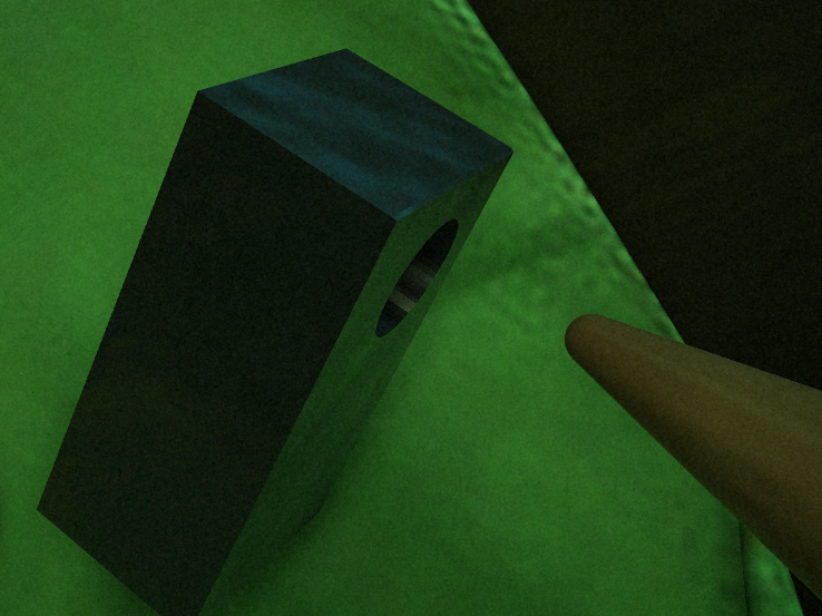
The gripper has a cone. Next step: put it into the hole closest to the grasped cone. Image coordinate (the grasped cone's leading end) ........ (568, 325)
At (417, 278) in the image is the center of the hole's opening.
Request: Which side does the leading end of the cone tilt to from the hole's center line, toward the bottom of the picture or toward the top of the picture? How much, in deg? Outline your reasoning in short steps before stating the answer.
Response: Leading end at (568, 325)
30 mm back along its center line: (799, 469)
If it were straight, that would be at (795, 472)
The difference has a component of 4.5 px toward the top of the picture
At about 8.8 px/mm, that's 4.5 / 8.8 = 0.5 mm
Its back end leans asin(0.5 / 30) = 1° that way, so its leading end points toward the bottom of the picture
Final answer: Down, 1°

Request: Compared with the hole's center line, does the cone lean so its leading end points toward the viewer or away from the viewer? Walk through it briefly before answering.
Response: If it were straight, the cone would be seen about 85° from end-on
It's seen about 82° from end-on
Its back end leans 85 - 82 = 3° toward the viewer, so its leading end points away from the viewer
Final answer: Away
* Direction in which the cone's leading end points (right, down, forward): [-0.77, -0.50, 0.39]
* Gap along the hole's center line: 19.0 mm
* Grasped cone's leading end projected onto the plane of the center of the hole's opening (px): (440, 242)
